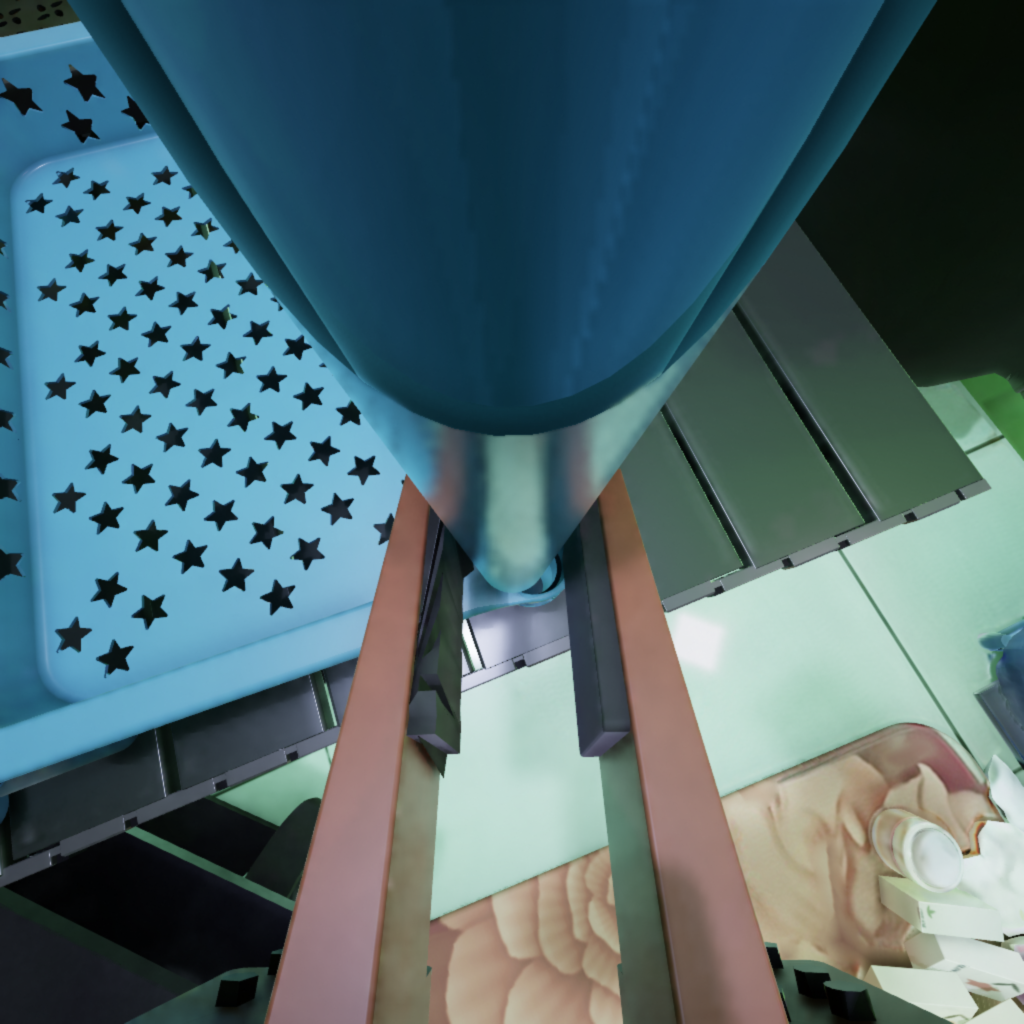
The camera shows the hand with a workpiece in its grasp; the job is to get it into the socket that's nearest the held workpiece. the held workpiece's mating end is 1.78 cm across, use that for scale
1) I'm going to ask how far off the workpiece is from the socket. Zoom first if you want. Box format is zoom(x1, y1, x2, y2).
zoom(400, 460, 580, 640)
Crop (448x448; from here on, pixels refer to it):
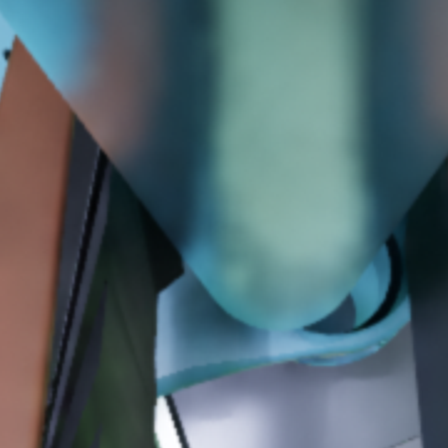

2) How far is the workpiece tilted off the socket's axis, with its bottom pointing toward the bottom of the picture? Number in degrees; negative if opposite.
-1

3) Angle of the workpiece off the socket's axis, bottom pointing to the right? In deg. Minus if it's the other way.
0

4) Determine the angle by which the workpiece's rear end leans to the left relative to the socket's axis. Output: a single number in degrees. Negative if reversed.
0

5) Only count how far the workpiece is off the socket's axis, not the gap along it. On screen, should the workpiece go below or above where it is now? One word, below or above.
above

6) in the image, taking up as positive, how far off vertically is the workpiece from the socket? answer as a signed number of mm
-1 mm

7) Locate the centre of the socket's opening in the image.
(332,243)

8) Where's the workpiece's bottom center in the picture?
(279,248)

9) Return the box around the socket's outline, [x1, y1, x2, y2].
[243, 157, 421, 333]

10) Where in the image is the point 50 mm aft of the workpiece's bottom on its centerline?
(277,130)

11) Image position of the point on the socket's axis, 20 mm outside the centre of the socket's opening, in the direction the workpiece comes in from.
(342,206)

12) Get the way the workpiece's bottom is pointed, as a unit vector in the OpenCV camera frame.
[0.00, 0.25, 0.97]

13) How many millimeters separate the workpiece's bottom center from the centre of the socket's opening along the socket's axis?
Hard to tell when looking along the axis: about 0 to 7 mm. A side view would help.

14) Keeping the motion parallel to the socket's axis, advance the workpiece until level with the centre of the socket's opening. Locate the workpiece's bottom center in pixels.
(279,251)
